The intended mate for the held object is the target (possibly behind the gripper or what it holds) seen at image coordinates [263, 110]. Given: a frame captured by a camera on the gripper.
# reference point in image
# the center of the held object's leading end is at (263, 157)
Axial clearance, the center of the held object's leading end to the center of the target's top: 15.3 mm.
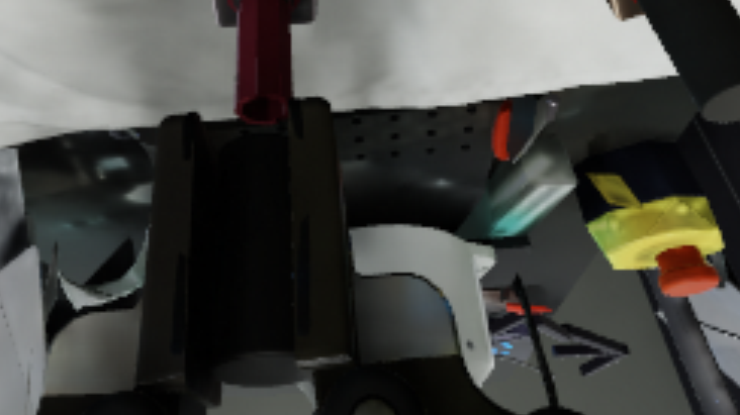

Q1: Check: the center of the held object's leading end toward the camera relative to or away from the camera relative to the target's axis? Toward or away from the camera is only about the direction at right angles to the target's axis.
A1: Toward
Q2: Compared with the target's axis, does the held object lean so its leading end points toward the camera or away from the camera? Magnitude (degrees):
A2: Away, 4°
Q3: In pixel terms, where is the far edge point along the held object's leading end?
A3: (263, 180)
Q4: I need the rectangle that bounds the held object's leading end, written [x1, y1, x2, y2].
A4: [217, 131, 309, 180]
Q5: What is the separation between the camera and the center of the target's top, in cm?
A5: 13.1 cm
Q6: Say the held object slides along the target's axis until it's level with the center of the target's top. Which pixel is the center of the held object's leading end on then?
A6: (261, 87)
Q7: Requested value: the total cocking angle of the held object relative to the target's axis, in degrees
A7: 4°
